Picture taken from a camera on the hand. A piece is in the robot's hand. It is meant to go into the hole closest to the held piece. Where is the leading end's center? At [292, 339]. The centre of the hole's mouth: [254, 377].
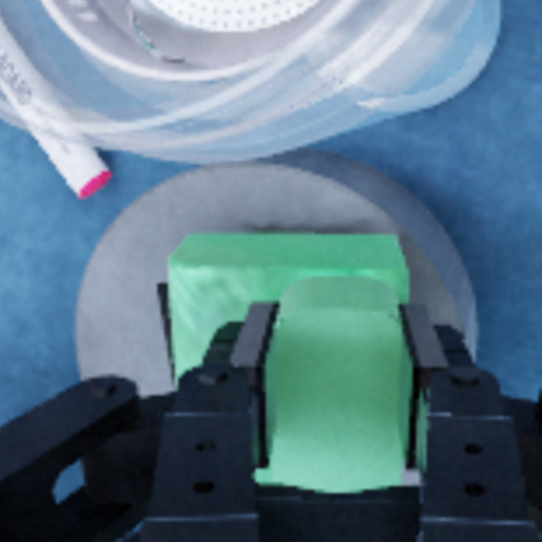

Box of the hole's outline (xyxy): [155, 277, 353, 469]
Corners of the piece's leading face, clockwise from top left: [187, 232], [397, 233], [389, 435], [200, 431]
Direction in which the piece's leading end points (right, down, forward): [0.02, -0.31, 0.95]
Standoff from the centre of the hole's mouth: 12.0 mm
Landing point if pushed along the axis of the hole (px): [303, 325]
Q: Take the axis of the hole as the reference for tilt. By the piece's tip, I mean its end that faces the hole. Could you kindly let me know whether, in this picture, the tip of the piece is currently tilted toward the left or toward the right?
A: The tip is tilted toward the left.
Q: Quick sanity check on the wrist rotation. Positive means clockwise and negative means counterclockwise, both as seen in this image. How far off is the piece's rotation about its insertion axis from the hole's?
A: 6°
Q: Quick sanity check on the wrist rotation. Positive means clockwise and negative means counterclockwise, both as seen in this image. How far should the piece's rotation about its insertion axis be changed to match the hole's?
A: -6°
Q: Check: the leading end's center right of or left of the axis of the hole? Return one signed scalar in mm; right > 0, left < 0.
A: 17.1
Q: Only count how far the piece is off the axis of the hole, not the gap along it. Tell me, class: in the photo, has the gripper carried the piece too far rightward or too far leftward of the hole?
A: It has carried it too far rightward.
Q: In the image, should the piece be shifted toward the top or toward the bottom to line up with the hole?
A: Toward the bottom
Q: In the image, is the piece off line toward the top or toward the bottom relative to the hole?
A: Toward the top
